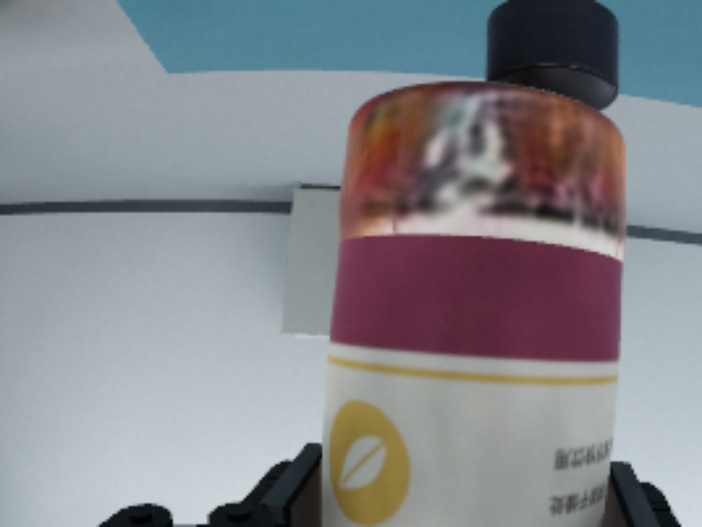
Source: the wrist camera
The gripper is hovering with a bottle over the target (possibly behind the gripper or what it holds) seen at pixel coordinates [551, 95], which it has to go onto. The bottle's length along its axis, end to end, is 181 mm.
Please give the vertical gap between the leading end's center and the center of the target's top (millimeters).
5.4 mm
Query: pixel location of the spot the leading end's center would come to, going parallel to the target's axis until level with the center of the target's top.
[488, 101]
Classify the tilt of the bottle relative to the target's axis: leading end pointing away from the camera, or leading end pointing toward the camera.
Toward
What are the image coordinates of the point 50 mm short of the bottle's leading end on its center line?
[472, 339]
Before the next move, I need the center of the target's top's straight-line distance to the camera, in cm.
14.6 cm
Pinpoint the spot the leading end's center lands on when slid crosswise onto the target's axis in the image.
[551, 117]
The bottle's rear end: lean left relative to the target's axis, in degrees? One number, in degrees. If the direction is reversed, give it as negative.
1
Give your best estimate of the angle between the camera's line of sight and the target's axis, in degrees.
65°
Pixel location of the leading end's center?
[487, 122]
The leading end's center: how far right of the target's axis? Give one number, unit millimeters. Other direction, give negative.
-14.3
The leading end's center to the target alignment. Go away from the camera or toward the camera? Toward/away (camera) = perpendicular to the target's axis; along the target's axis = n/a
Toward
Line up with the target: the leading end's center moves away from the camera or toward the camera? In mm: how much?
Toward, 5.0 mm
